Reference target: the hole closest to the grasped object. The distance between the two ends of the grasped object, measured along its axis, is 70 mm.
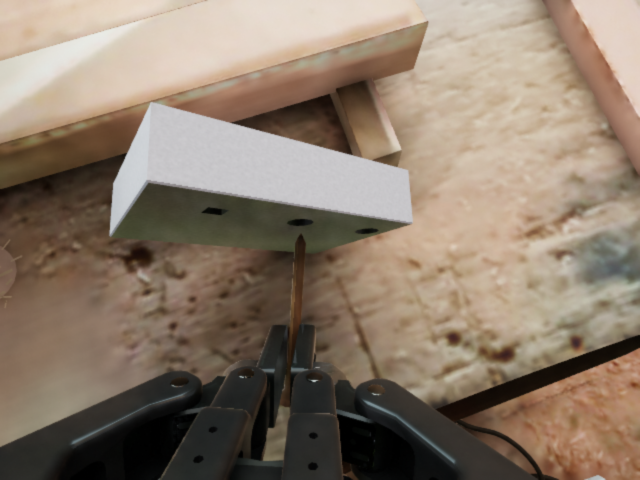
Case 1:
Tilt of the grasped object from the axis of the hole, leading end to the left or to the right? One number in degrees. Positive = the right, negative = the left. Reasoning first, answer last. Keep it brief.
Leading end at [301, 232]
30 mm back along its center line: [296, 305]
If it were straight, that would be at [303, 307]
The difference has a component of 6.9 px to the left
At about 2.51 px/mm, that's 6.9 / 2.51 = 2.7 mm
Its tail end leans asin(2.7 / 30) = 5° that way, so its leading end points to the right
Answer: 5
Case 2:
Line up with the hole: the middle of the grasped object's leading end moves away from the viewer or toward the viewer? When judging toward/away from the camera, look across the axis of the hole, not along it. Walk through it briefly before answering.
Leading end at [301, 232], hole at [300, 222]
Gap along the axis ≈ 2.7 mm
Pushed straight in, it lands at [300, 226]
Its miss has a component of 3.6 px away from the viewer
Scale that way ≈ 0.63 px/mm
Offset = 3.6 / 0.63 = 5.7 mm
Answer: toward
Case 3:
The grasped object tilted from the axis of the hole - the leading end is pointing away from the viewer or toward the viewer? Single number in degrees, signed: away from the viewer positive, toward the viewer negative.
-16
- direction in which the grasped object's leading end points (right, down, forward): [0.07, -1.00, -0.06]
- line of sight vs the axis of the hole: 75 deg
